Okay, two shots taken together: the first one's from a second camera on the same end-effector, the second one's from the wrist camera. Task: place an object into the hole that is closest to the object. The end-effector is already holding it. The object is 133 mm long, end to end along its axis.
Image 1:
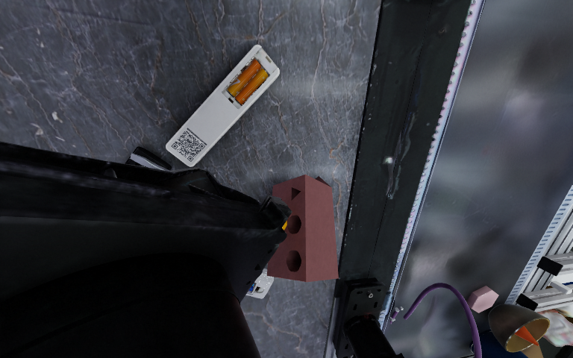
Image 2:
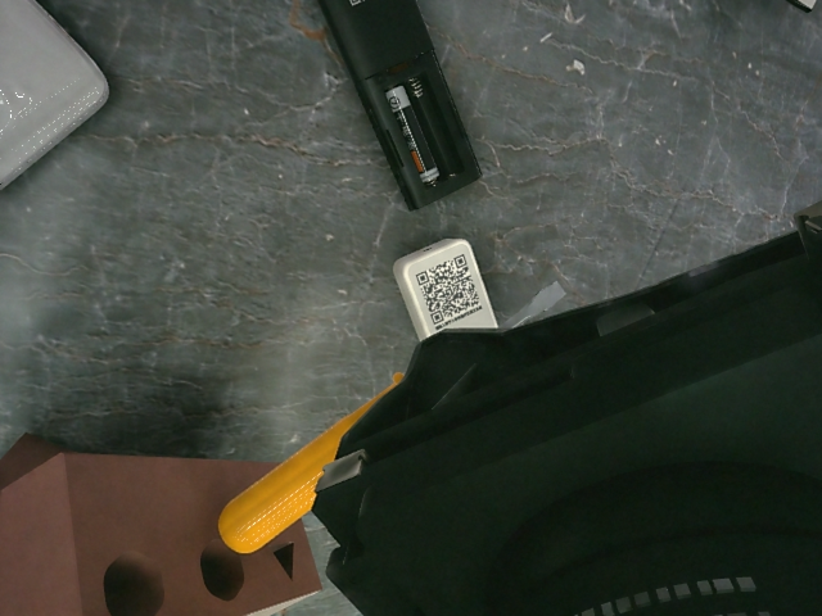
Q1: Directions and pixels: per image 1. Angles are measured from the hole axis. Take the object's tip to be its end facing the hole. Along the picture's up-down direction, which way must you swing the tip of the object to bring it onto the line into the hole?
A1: Upward

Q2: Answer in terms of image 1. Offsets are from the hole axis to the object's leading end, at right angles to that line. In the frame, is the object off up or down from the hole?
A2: down

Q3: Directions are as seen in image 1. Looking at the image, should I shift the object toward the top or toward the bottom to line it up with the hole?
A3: Shift it toward the top of the image.

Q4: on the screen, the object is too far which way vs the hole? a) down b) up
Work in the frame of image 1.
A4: a

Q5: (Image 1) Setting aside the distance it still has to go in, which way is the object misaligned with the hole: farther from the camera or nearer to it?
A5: Farther

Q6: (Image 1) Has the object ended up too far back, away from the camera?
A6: Yes

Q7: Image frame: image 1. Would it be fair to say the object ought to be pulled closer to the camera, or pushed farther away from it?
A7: pulled

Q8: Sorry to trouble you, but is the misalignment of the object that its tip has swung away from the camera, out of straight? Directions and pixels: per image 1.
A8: No

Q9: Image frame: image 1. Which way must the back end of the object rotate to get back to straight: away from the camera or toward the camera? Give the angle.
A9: Toward the camera, 16°
